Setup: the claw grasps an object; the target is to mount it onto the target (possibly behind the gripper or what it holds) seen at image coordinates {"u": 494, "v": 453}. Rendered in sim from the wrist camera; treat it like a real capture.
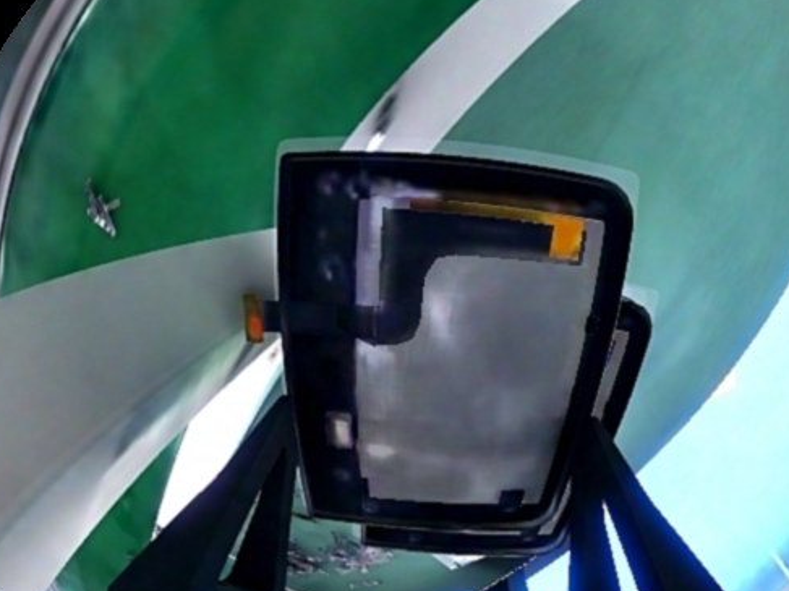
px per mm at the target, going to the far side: 2.2
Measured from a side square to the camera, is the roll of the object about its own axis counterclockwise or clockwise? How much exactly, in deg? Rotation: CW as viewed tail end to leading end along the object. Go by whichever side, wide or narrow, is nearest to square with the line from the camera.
clockwise, 5°
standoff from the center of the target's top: 5.2 mm
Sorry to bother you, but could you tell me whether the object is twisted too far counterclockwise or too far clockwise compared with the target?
Counterclockwise
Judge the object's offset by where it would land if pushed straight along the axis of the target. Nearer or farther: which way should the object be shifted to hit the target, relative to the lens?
Farther
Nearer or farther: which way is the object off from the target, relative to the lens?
Nearer
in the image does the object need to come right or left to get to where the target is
right
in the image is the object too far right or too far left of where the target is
too far left
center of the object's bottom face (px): (443, 376)
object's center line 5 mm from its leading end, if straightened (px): (443, 384)
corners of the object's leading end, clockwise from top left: (277, 139), (640, 173), (553, 522), (304, 507)
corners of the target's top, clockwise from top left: (379, 258), (660, 307), (557, 555), (359, 545)
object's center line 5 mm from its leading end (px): (443, 384)
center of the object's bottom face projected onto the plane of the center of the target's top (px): (442, 369)
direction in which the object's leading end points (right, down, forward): [-0.01, -0.33, 0.94]
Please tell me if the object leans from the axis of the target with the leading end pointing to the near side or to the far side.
near side
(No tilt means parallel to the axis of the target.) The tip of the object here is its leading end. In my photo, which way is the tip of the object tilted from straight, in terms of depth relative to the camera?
Toward the camera
